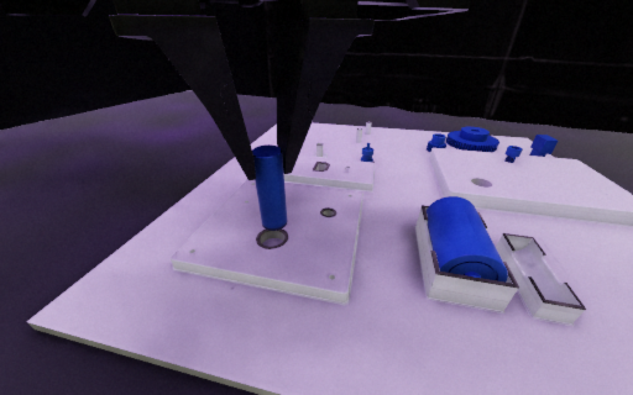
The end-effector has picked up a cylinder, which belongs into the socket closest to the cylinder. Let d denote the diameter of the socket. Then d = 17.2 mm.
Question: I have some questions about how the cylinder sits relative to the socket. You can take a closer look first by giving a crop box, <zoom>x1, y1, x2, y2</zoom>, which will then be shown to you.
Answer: <zoom>180, 120, 350, 290</zoom>
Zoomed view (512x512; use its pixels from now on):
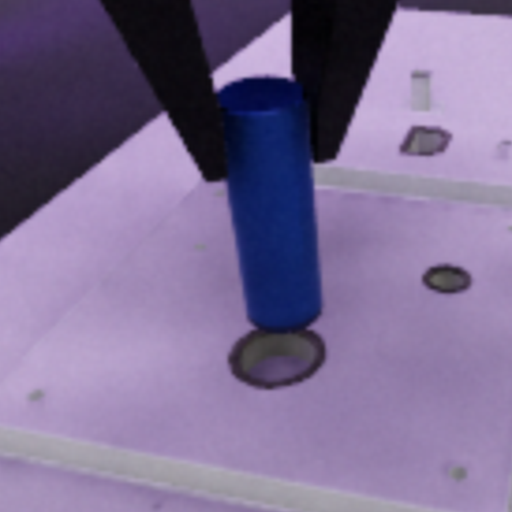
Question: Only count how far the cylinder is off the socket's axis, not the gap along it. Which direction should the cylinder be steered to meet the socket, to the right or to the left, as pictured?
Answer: It should be steered to the left.
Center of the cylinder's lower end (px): (285, 310)
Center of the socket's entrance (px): (277, 354)
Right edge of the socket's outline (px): (315, 349)
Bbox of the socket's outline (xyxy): [238, 330, 315, 380]
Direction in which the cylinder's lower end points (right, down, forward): [0.00, 0.82, 0.57]
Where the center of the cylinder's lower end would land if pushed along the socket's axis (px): (290, 364)
